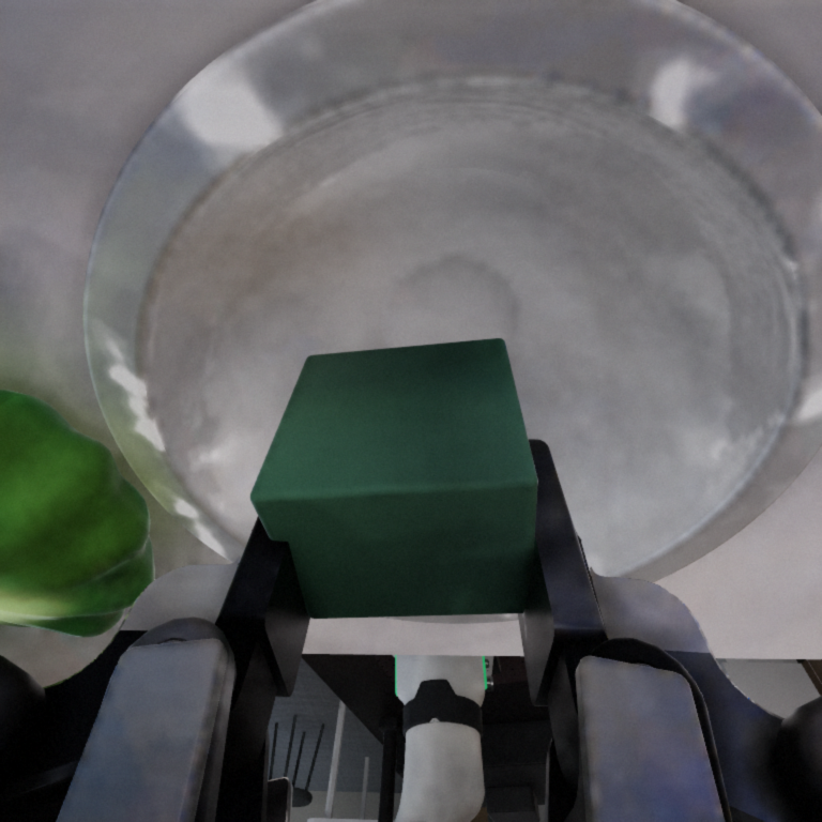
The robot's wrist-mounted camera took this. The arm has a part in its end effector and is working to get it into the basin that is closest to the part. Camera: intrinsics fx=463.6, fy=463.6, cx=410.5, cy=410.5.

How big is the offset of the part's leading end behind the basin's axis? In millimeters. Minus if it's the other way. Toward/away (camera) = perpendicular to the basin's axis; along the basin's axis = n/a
-17
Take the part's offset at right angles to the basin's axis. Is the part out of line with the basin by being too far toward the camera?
Yes
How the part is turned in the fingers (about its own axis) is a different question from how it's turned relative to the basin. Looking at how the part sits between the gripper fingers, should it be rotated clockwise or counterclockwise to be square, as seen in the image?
Clockwise
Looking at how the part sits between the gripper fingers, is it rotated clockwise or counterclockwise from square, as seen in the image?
Counterclockwise
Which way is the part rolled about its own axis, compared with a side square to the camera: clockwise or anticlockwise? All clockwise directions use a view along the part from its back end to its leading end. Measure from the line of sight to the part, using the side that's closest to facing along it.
Anticlockwise
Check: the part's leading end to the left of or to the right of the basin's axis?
Left
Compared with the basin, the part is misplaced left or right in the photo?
Left
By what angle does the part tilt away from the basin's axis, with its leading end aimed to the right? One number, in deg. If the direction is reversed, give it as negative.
0
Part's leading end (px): (413, 410)
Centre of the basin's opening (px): (456, 450)
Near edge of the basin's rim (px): (465, 79)
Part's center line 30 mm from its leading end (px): (406, 530)
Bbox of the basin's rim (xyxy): [141, 81, 803, 606]
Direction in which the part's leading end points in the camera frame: [0.04, -0.62, 0.79]
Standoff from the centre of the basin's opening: 6 mm
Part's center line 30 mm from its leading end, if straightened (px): (407, 531)
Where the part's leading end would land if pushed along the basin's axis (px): (414, 393)
